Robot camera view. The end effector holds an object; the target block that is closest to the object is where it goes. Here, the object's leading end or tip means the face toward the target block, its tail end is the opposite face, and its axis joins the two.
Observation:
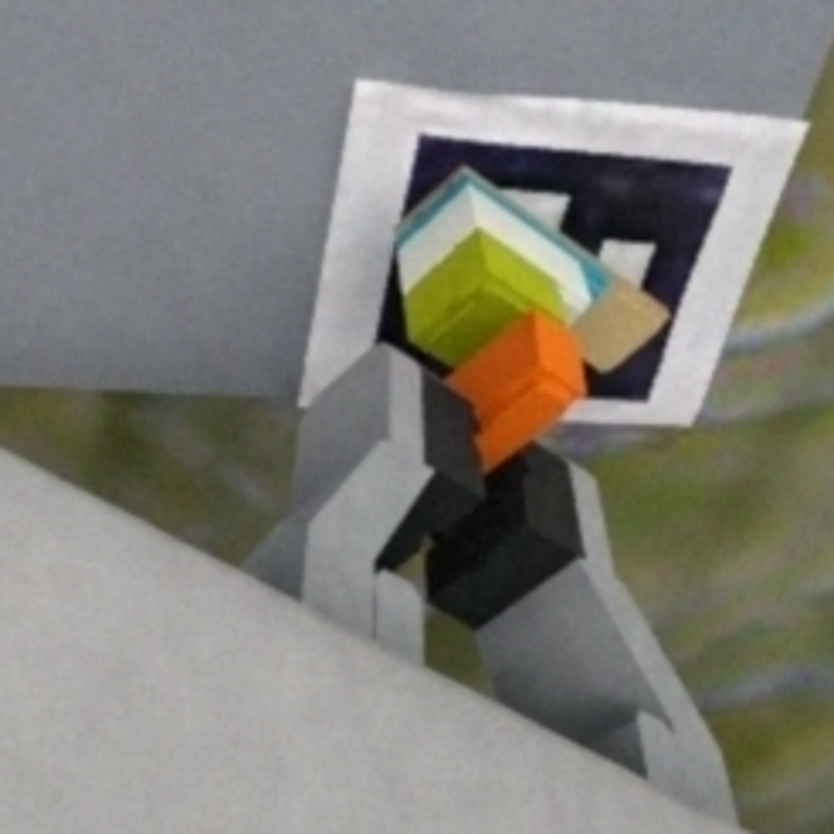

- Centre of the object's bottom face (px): (471, 389)
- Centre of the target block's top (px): (491, 342)
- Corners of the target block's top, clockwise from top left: (419, 349), (490, 286), (562, 334), (492, 394)
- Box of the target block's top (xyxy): [419, 286, 562, 394]
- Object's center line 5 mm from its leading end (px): (472, 419)
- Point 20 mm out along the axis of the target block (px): (515, 458)
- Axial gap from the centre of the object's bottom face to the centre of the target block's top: 5.9 mm
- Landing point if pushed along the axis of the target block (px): (465, 357)

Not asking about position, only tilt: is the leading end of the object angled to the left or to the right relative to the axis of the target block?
Right

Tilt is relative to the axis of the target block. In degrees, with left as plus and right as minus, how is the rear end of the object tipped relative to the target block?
+6°
